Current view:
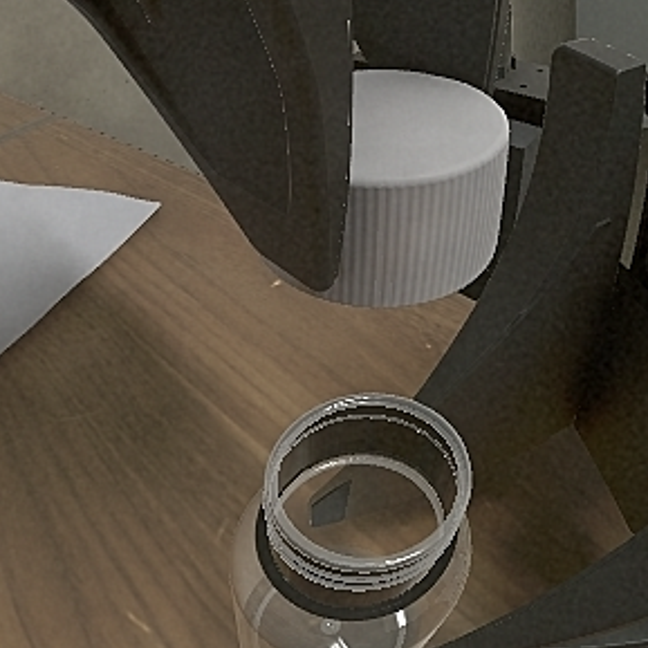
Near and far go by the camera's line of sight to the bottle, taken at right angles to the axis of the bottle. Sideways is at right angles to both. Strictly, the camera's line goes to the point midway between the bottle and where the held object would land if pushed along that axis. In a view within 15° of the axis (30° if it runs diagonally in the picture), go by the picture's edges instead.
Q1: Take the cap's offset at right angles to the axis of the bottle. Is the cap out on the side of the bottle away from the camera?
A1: Yes

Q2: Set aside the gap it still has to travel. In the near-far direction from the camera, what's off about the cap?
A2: It's too far from the camera.
